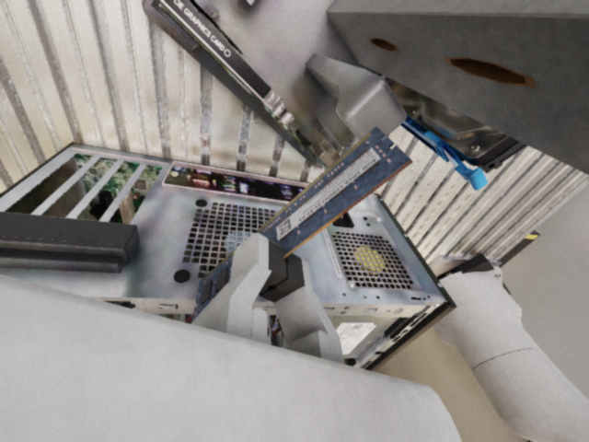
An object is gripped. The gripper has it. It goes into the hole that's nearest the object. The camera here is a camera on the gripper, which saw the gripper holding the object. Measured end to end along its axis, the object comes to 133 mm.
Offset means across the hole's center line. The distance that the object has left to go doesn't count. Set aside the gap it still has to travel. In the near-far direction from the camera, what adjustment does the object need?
Move it farther from the camera.
